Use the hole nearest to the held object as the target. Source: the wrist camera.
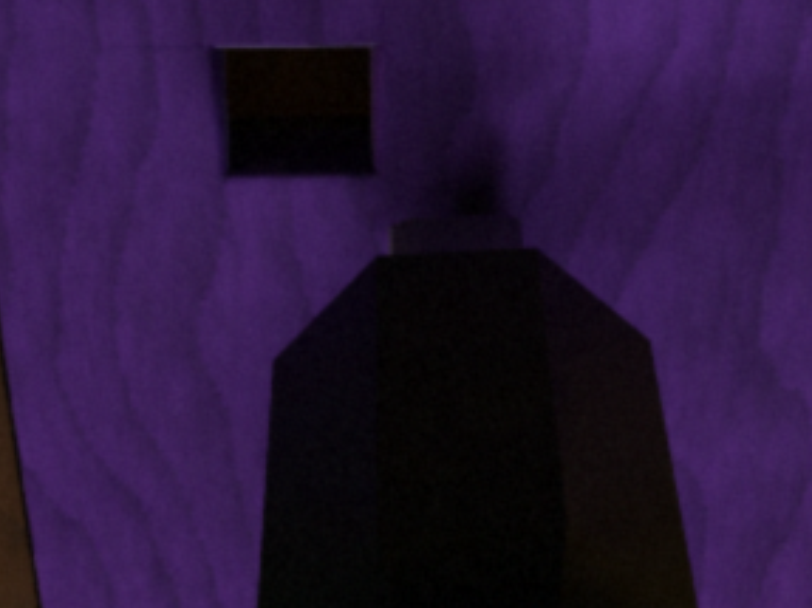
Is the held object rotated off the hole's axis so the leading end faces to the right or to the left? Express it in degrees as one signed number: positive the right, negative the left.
1
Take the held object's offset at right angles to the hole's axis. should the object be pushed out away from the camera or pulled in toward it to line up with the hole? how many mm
pulled in toward the camera, 12 mm
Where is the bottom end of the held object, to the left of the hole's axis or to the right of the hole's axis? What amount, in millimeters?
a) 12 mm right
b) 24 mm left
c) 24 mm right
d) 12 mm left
a
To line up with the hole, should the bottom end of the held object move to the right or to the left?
Left
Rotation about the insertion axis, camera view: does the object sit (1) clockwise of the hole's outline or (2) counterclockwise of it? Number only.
2
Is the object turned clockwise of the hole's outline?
No.
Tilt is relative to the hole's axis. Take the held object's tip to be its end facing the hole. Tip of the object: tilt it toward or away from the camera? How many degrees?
Toward, 12°
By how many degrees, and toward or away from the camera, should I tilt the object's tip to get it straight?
12 degrees, toward the camera.
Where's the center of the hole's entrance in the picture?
(297, 115)
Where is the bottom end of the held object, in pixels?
(456, 255)
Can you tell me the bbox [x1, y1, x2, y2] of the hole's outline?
[215, 49, 376, 178]
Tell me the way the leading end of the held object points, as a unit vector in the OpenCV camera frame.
[-0.05, -0.55, 0.83]
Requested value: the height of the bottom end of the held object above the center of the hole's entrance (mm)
3
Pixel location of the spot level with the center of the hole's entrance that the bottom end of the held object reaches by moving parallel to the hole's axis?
(454, 228)
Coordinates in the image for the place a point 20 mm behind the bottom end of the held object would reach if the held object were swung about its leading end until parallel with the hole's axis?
(470, 432)
